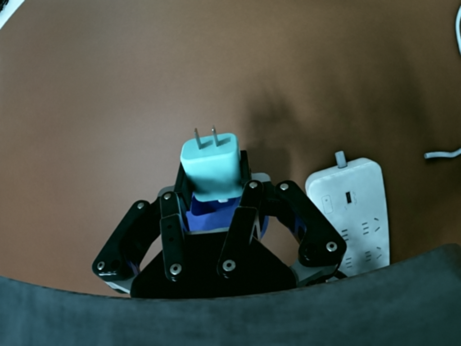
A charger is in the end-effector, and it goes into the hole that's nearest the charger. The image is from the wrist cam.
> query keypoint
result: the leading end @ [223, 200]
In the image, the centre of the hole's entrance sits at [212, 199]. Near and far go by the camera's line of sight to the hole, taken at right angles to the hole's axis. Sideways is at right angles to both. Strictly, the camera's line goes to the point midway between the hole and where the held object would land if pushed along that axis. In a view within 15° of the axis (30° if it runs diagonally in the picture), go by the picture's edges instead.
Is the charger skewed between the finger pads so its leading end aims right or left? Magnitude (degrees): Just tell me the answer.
0°
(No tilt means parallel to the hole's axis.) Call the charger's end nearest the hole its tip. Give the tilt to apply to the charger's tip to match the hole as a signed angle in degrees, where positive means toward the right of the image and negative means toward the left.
+10°
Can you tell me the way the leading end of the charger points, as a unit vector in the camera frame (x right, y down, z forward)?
[0.16, 0.74, 0.66]
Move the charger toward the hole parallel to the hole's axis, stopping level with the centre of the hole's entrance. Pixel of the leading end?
[224, 201]
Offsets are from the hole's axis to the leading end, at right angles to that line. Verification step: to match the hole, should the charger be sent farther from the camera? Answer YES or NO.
YES
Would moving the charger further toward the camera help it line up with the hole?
No
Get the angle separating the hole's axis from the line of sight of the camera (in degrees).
46°
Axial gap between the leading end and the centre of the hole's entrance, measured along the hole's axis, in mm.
1.4 mm
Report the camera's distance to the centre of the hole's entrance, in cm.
21.8 cm
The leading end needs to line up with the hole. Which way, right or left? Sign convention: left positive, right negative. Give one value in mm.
+7.9
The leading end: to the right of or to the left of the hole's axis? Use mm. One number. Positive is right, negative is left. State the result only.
+7.9
